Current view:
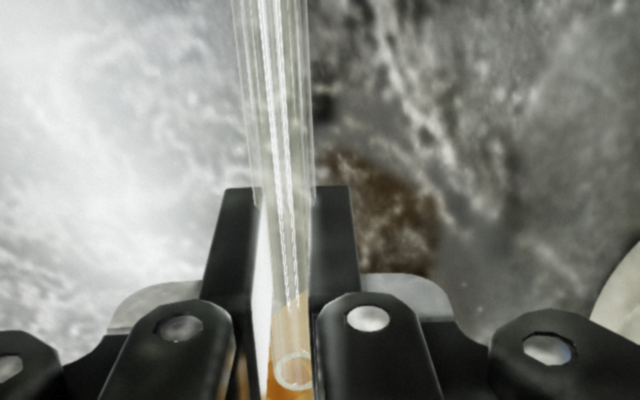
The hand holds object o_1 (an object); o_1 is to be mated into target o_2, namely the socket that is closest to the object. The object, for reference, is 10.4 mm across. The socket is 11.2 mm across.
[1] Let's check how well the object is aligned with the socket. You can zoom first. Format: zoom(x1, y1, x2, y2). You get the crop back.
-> zoom(220, 230, 390, 400)
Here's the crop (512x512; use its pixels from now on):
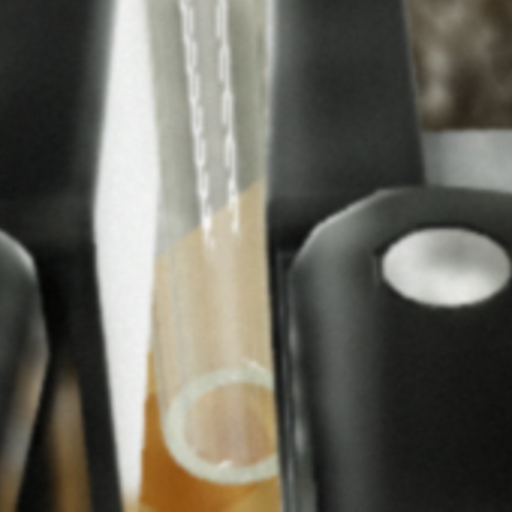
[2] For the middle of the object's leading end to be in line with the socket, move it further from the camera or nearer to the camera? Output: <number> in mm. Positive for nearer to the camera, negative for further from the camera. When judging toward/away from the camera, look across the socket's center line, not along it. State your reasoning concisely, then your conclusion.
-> Leading end at [237, 425], socket at [189, 448]
Gap along the axis ≈ 2.2 mm
Pushed straight in, it lands at [236, 447]
Its miss has a component of 2.5 px further from the camera
Scale that way ≈ 11.49 px/mm
Offset = 2.5 / 11.49 = 0.2 mm
Final answer: 0.2
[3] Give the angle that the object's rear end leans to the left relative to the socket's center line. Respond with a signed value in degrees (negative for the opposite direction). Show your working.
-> Leading end at [237, 425]
30 mm back along its center line: [210, 93]
If it were straight, that would be at [253, 91]
The difference has a component of 42.1 px to the left
At about 16.66 px/mm, that's 42.1 / 16.66 = 2.5 mm
Its rear end leans asin(2.5 / 30) = 5° that way, so its leading end points to the right
Final answer: 5
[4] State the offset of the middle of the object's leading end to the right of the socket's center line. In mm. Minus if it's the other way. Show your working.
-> Leading end at [237, 425], socket at [189, 448]
Gap along the axis ≈ 2.2 mm
Pushed straight in, it lands at [236, 447]
Its miss has a component of 46.7 px to the right
Scale that way ≈ 14.35 px/mm
Offset = 46.7 / 14.35 = 3.3 mm
Final answer: 3.3
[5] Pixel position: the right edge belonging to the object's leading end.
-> [312, 423]
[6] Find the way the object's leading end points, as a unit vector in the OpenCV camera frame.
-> [0.03, 0.82, 0.57]
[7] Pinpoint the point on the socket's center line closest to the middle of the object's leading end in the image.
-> [190, 427]
